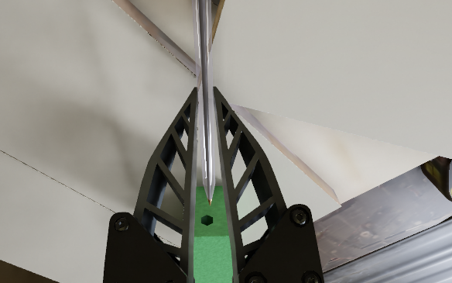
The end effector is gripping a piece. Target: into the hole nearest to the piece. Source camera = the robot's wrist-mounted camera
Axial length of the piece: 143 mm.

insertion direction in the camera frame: [0.04, 0.79, 0.61]
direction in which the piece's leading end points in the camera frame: [0.04, 0.78, 0.62]
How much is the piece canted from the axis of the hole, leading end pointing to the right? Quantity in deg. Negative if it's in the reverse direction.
0
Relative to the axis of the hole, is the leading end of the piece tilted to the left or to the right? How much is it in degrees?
0°
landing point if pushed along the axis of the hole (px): [210, 222]
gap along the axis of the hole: 15.7 mm
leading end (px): [210, 205]
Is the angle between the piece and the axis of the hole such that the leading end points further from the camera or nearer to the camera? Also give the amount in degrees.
further, 1°
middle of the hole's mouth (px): [207, 220]
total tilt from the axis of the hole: 1°
